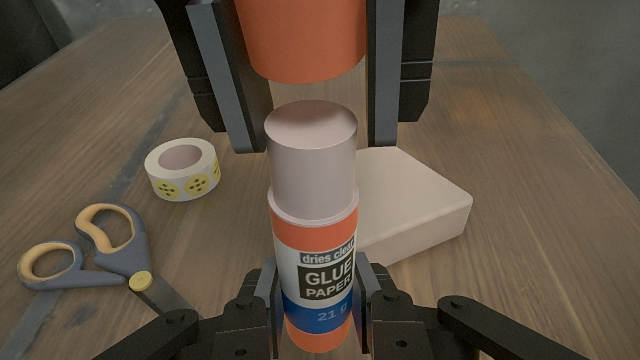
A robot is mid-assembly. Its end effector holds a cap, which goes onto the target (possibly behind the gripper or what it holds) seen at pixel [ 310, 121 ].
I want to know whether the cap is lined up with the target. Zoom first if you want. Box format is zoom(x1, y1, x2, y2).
zoom(190, 0, 410, 220)
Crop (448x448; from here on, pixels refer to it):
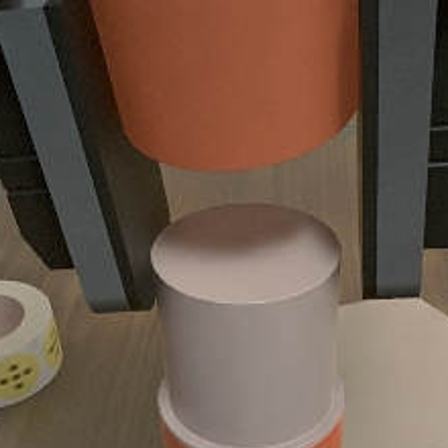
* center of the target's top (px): (246, 247)
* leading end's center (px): (240, 102)
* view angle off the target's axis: 59°
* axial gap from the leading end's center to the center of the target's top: 17 mm
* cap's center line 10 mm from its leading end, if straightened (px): (236, 8)
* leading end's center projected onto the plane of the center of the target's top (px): (245, 234)
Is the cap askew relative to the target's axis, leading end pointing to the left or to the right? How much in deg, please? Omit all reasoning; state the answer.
5° right
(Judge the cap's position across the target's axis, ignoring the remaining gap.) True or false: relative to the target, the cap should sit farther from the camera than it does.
False
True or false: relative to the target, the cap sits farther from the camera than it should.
True
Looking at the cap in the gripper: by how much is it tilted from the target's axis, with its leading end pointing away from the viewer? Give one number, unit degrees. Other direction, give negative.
8
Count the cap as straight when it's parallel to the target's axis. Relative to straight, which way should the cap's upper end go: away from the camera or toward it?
Its upper end should go away from the camera.
